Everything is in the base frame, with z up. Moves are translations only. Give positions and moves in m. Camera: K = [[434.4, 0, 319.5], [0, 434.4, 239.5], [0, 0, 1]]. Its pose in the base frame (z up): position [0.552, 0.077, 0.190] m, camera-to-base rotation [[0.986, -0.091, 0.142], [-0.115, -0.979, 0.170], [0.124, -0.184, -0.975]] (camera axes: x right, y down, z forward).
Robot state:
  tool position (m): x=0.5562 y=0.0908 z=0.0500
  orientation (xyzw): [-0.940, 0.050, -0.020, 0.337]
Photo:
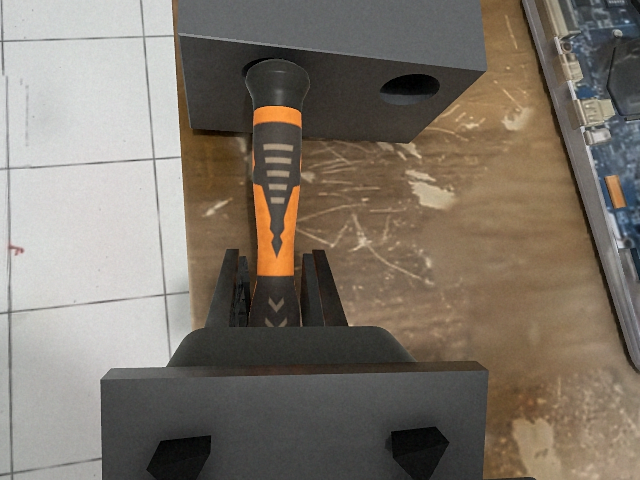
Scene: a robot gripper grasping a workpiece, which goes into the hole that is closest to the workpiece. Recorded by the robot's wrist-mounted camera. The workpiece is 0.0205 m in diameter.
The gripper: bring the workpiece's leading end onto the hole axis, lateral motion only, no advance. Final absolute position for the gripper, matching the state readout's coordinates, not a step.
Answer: x=0.5548 y=0.0909 z=0.0409
